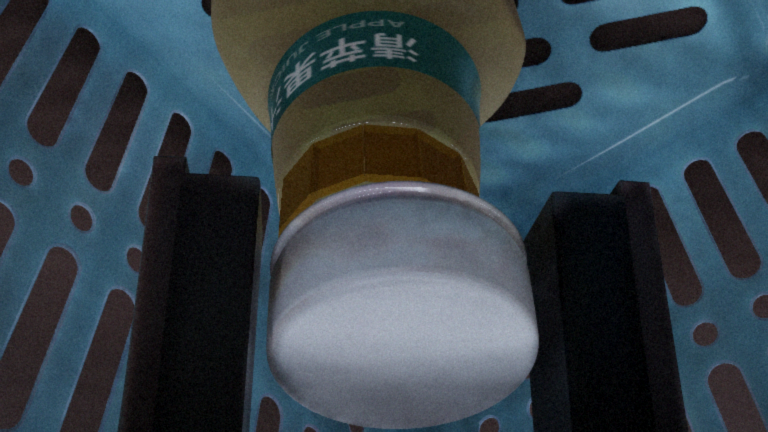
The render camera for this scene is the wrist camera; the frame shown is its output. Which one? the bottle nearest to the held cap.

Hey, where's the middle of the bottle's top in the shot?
(381, 256)
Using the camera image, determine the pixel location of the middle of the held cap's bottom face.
(398, 269)
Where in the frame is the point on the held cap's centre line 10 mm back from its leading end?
(401, 322)
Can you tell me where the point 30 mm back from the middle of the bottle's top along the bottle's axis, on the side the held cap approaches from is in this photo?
(388, 414)
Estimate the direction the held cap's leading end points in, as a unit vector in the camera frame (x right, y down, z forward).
[-0.03, -0.72, 0.69]
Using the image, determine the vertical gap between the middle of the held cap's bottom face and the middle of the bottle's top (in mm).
3.2 mm
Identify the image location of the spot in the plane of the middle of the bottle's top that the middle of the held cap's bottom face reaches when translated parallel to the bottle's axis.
(397, 255)
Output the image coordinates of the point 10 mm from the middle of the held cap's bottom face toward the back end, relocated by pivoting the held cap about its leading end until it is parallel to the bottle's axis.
(401, 318)
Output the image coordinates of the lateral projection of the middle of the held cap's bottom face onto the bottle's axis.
(381, 271)
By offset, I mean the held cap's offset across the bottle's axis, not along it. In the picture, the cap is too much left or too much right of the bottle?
Too much right
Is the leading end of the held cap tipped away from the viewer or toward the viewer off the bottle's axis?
toward
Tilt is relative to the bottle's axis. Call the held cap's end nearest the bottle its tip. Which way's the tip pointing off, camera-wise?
Toward the camera.
